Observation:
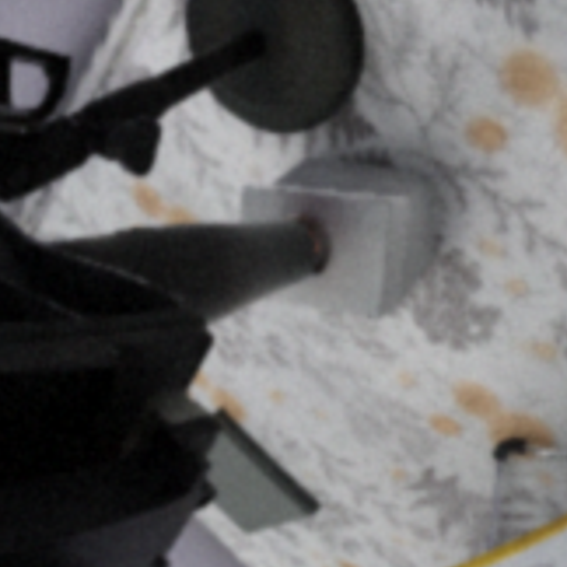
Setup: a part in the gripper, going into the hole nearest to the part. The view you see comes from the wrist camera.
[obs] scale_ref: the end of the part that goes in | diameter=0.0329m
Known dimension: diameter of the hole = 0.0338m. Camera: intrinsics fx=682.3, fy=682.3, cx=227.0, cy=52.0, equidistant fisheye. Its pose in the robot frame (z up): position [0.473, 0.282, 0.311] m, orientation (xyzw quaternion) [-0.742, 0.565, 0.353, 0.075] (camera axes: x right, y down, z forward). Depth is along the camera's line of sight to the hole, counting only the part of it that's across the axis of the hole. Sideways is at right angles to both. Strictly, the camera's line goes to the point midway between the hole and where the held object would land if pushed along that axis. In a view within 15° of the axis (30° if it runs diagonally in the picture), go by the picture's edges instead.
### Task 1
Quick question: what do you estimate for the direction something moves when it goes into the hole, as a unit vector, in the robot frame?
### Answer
[-0.45, 0.00, -0.89]

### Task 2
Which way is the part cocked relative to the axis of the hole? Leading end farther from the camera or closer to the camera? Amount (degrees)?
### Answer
closer, 1°

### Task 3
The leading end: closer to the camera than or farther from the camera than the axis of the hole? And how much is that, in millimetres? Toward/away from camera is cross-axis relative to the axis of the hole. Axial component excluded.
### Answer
farther, 1.8 mm

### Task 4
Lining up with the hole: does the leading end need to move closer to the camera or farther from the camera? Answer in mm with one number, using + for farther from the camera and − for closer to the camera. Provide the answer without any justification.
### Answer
-1.8

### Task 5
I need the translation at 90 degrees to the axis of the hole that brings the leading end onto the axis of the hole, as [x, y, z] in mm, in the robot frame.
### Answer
[1.6, -0.8, -0.8]

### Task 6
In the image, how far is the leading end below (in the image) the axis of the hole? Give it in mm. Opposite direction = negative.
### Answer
0.8

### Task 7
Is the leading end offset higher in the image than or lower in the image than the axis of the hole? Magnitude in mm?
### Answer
lower, 0.8 mm
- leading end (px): (294, 250)
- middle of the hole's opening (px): (299, 247)
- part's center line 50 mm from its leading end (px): (244, 263)
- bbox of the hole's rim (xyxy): [268, 213, 331, 280]
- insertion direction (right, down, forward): [0.49, 0.15, 0.86]

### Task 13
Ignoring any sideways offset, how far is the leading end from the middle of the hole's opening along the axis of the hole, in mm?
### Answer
Can't tell exactly at this size: roughly 0 to 13 mm. A closer look would settle it.
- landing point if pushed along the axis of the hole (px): (296, 249)
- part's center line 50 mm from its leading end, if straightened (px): (246, 263)
